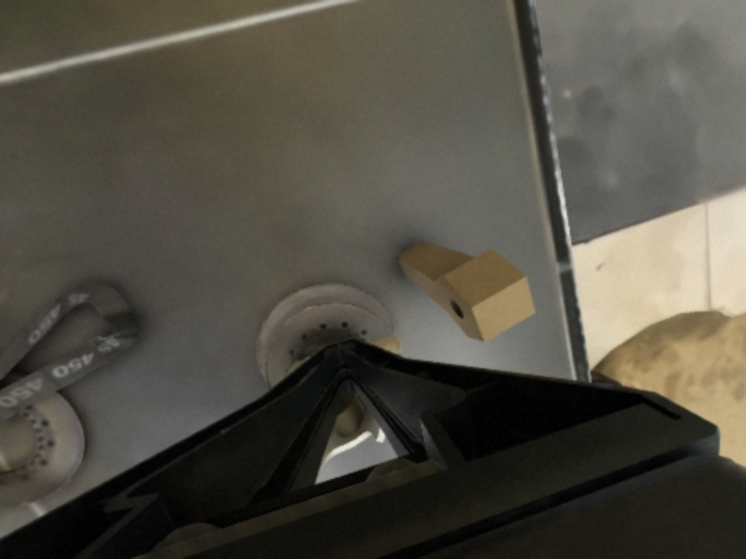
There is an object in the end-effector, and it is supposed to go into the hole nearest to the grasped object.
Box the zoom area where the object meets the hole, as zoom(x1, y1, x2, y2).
zoom(370, 270, 520, 420)
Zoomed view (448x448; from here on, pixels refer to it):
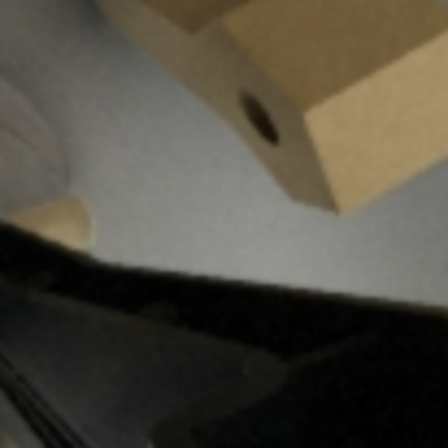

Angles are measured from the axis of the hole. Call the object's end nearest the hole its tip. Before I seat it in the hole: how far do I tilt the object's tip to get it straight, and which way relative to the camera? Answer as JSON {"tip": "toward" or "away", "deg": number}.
{"tip": "toward", "deg": 14}

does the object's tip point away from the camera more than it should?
yes

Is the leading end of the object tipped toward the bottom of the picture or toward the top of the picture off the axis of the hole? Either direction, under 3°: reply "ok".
Down

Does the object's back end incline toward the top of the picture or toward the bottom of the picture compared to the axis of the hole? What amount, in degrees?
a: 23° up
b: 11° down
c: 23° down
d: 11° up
d

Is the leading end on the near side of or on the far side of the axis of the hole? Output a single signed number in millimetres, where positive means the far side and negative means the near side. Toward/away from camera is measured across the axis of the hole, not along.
0

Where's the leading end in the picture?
[87, 219]

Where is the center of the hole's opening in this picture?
[257, 116]

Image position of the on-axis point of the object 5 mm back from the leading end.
[53, 230]

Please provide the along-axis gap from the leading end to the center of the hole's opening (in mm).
28 mm

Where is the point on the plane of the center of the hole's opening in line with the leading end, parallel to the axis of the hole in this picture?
[261, 120]
